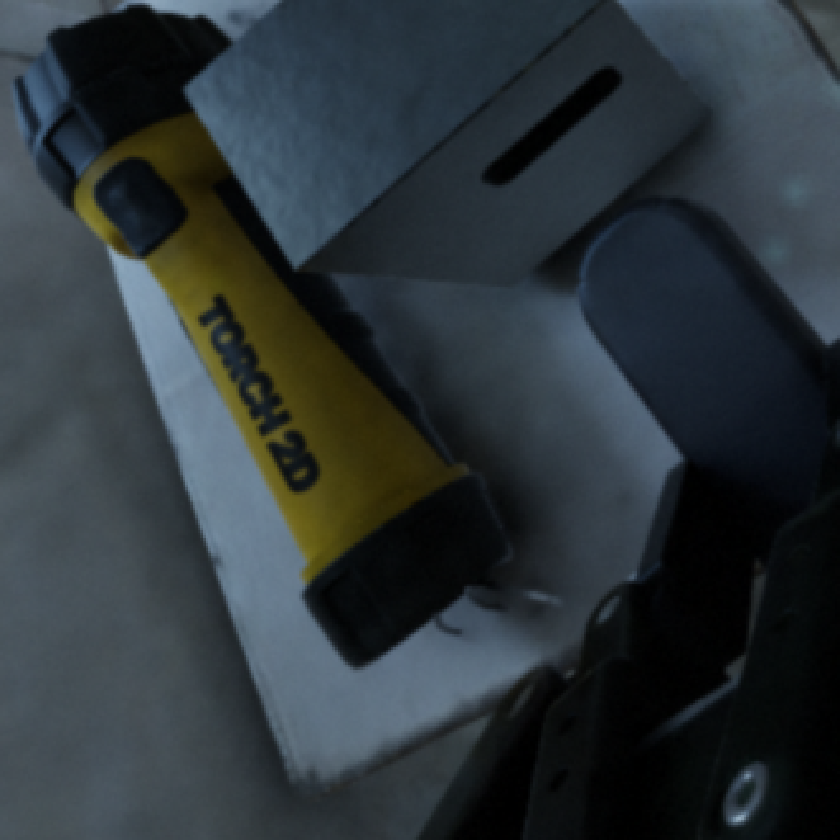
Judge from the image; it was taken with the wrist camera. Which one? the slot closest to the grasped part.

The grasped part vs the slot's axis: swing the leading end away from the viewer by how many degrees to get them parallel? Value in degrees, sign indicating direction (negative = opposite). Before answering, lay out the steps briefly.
If it were straight, the grasped part would be seen about 73° from end-on
It's seen about 74° from end-on
Its tail end leans 74 - 73 = 1° away from the viewer, so its leading end points toward the viewer
Final answer: 1

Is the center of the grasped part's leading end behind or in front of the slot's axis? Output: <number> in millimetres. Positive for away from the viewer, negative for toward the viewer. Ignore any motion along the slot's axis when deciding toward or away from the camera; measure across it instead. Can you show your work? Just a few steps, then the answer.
Leading end at (614, 220), slot at (553, 127)
Gap along the axis ≈ 25.0 mm
Pushed straight in, it lands at (550, 138)
Its miss has a component of 6.9 px away from the viewer
Scale that way ≈ 1.84 px/mm
Offset = 6.9 / 1.84 = 3.8 mm
Final answer: 3.8

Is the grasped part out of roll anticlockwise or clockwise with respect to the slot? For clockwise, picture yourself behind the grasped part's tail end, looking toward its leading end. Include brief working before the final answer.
Across its leading end, its midline runs from (587, 247) to (641, 193)
Matched to the slot, that would run from (582, 247) to (645, 193)
So it's rolled about 14° anticlockwise
Final answer: anticlockwise

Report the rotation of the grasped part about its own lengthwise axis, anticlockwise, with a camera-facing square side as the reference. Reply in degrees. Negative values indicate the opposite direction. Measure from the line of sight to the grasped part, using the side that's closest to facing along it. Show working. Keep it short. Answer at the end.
Across its leading end, its midline runs from (587, 247) to (641, 193)
Square to the camera, that would run from (580, 246) to (647, 195)
So it's rolled about 25° anticlockwise
Final answer: 25

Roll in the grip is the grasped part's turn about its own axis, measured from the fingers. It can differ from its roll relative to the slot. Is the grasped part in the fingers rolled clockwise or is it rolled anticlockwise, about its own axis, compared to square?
anticlockwise

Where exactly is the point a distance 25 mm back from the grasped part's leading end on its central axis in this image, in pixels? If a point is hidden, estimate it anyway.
(682, 310)

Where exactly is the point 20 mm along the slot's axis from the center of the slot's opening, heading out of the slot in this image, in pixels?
(604, 194)

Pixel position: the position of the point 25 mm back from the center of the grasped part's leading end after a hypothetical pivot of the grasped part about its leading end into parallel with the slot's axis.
(682, 309)
